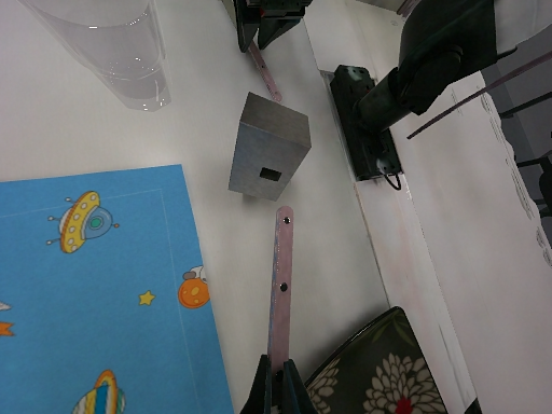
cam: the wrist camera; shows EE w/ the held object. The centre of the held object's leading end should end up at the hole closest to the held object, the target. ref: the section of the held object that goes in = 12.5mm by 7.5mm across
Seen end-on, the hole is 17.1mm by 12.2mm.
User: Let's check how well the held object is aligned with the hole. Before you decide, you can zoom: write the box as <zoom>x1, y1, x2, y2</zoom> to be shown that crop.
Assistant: <zoom>220, 130, 370, 280</zoom>
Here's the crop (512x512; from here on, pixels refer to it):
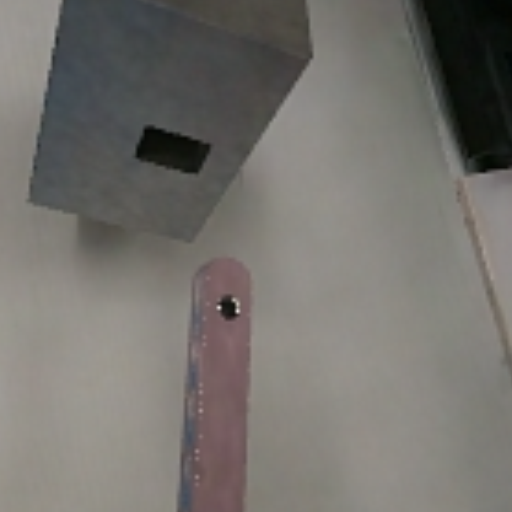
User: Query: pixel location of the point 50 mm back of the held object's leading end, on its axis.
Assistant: (211, 491)
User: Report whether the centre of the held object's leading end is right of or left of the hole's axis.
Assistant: Right
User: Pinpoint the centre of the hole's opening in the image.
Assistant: (172, 151)
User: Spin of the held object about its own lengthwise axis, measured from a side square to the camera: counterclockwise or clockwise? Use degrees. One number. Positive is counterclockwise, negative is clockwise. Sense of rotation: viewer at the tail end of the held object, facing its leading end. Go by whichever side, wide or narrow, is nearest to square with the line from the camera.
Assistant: -29
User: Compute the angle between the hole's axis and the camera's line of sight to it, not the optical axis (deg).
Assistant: 46 deg
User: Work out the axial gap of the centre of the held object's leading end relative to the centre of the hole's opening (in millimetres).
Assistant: 26 mm
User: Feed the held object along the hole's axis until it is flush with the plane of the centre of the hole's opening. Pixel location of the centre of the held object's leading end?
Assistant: (225, 178)
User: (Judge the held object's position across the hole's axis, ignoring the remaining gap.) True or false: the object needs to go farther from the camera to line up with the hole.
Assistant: False
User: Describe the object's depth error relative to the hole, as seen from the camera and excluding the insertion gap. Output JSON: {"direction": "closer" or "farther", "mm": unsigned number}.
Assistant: {"direction": "farther", "mm": 9}
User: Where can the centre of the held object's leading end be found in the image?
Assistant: (223, 260)
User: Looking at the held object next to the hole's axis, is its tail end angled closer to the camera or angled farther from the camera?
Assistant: Farther
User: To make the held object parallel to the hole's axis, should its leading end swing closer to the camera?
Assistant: No
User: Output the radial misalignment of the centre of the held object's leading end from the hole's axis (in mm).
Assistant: 16 mm
